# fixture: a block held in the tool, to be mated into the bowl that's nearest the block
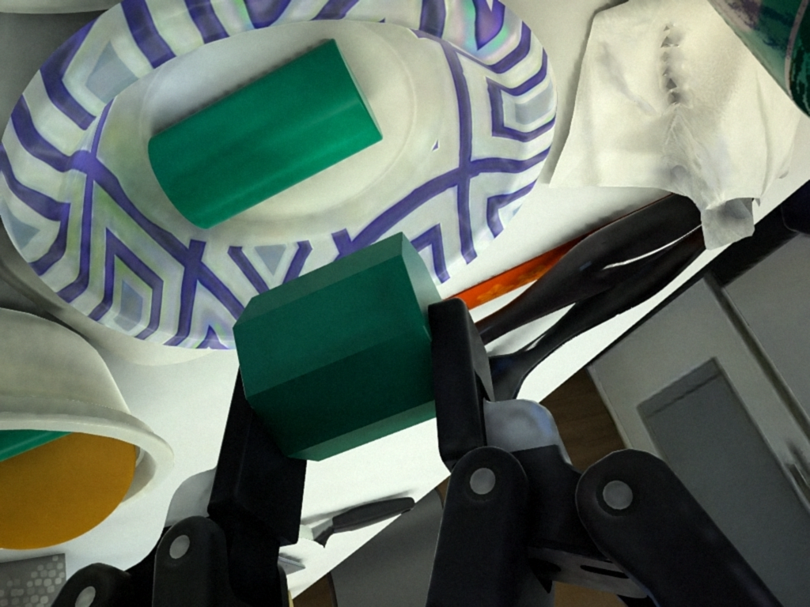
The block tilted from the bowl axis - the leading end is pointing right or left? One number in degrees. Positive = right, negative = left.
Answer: +1.1

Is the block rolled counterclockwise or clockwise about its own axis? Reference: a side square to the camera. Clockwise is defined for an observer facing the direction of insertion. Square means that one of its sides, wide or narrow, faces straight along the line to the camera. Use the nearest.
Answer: Counterclockwise

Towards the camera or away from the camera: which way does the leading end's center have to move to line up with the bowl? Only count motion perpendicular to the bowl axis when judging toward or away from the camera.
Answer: Away

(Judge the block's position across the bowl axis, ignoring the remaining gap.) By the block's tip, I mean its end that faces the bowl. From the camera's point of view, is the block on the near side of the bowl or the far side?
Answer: The near side.

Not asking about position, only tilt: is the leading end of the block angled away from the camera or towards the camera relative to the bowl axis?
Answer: Towards

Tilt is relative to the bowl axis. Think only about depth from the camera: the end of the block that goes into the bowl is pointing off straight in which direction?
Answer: Toward the camera
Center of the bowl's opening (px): (316, 218)
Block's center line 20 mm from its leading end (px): (359, 351)
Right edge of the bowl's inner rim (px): (522, 159)
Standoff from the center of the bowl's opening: 30.9 mm
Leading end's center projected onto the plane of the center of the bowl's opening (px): (309, 182)
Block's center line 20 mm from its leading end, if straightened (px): (360, 349)
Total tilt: 3.4°
